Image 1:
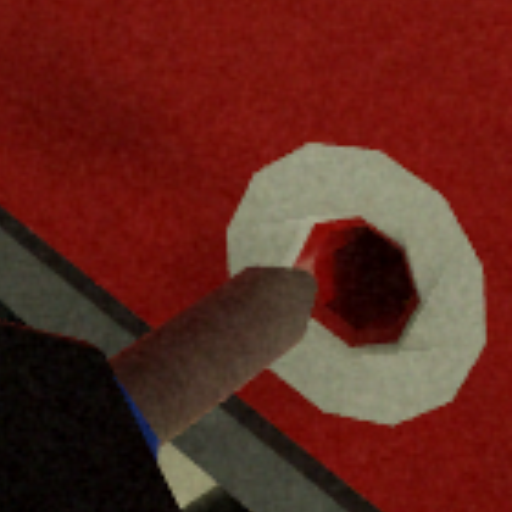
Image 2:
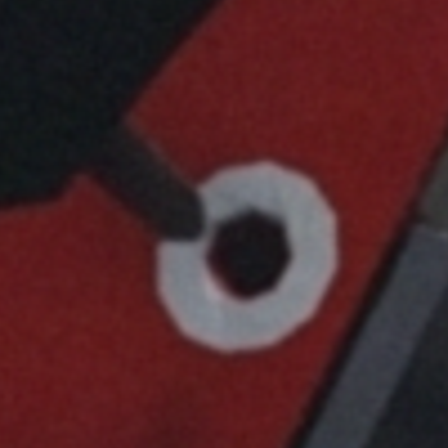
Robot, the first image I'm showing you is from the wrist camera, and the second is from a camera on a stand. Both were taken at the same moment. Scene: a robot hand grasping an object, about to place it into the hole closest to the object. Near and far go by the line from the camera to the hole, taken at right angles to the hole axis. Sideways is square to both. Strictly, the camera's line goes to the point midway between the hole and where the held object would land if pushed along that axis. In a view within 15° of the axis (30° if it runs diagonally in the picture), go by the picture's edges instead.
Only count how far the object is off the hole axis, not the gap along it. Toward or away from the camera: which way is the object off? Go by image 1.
Toward the camera
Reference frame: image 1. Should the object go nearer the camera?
No
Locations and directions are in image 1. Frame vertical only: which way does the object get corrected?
Toward the bottom
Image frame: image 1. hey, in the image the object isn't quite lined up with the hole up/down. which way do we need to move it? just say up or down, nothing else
down
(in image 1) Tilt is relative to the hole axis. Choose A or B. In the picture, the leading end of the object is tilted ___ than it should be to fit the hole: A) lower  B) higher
B
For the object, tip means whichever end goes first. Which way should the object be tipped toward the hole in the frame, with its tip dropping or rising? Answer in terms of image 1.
dropping
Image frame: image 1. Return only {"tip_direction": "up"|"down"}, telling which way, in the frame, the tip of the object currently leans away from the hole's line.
{"tip_direction": "up"}
